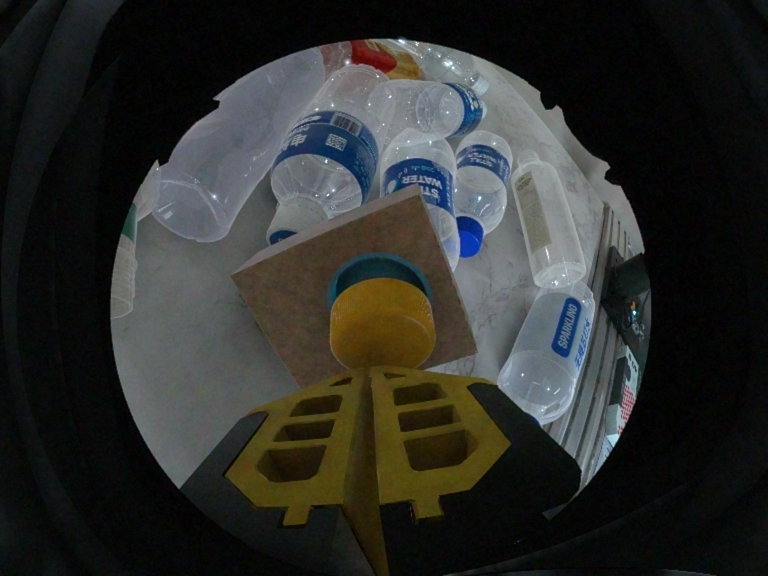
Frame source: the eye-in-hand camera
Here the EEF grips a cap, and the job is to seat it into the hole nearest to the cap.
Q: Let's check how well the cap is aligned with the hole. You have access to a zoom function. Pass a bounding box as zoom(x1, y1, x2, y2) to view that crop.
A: zoom(280, 220, 470, 410)
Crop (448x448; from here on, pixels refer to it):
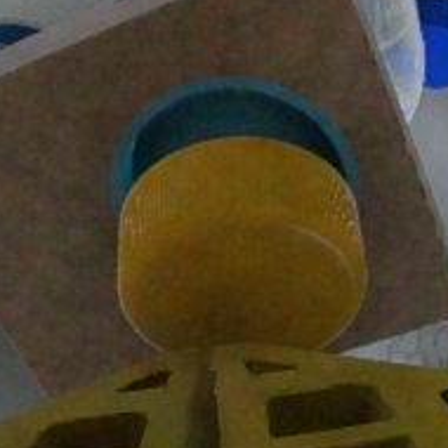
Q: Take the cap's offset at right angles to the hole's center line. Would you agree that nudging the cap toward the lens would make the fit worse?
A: Yes
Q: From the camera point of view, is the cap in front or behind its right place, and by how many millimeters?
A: In front, 2.3 mm
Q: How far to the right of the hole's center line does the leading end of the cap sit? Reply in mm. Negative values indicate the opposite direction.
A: +1.6
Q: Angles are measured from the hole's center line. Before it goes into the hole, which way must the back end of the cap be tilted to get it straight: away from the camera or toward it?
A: The back end must be tilted 13° toward the camera.
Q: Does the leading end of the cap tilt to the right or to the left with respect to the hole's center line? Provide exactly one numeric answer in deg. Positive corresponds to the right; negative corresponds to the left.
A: -10
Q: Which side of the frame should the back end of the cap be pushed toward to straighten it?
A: Left
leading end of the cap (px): [239, 230]
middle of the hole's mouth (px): [233, 196]
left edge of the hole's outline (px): [122, 175]
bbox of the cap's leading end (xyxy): [120, 136, 357, 308]
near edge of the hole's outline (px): [253, 90]
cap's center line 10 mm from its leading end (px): [243, 288]
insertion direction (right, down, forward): [0.08, -0.41, 0.91]
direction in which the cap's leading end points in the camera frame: [-0.05, -0.63, 0.78]
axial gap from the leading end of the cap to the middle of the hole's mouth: 13.6 mm
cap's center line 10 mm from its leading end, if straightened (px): [231, 272]
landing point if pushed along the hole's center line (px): [247, 184]
